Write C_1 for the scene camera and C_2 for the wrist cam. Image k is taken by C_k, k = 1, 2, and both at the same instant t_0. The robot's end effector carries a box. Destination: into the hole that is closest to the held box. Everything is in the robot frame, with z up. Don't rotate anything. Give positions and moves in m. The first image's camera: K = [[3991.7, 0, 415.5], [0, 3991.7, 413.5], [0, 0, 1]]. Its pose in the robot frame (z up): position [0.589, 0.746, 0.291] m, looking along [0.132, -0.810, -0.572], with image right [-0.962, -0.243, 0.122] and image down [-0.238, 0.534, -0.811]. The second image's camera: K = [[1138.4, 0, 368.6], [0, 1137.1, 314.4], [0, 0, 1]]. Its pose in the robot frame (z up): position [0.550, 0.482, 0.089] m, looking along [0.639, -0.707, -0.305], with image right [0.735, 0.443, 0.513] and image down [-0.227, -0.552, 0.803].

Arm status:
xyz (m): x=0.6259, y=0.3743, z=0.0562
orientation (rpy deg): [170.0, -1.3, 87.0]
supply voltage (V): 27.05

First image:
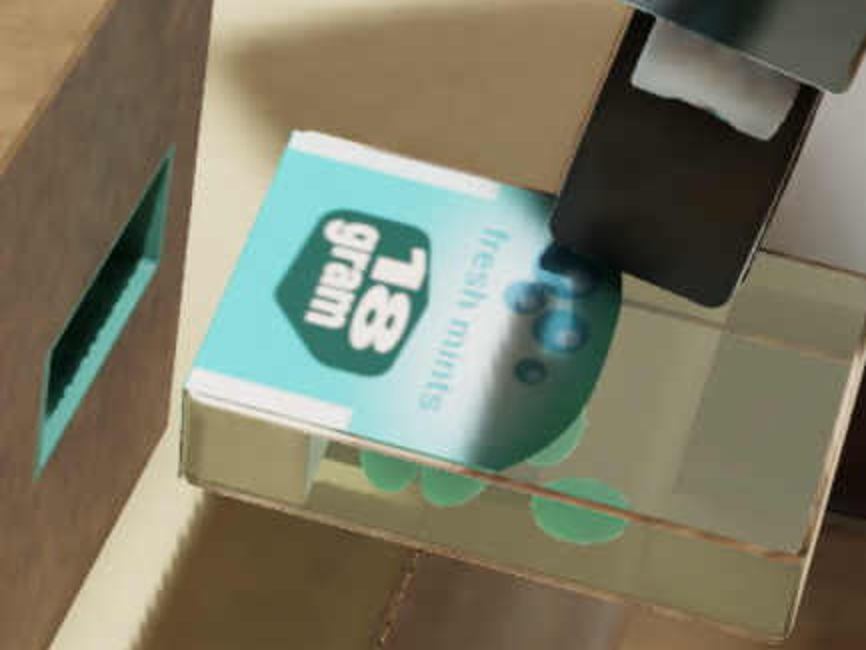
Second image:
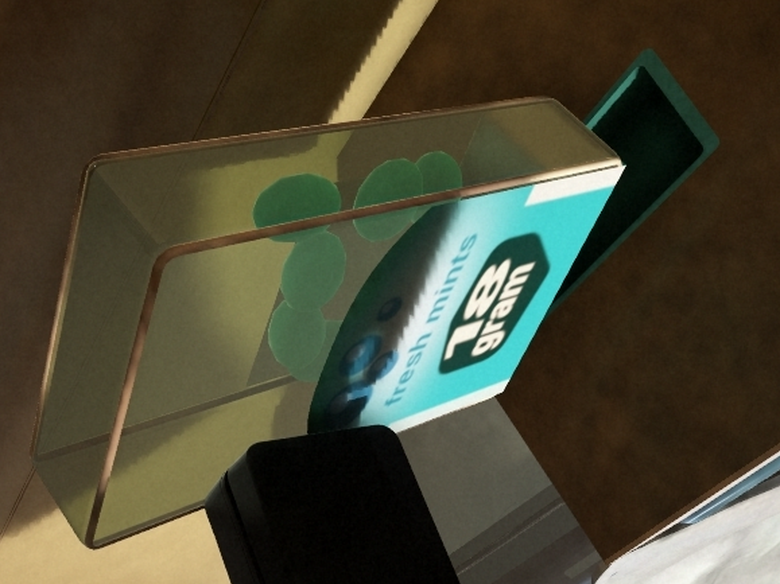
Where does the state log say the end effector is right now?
x=0.6259, y=0.3743, z=0.0562
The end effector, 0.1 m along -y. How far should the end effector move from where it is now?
x=0.0000, y=-0.1000, z=0.0000
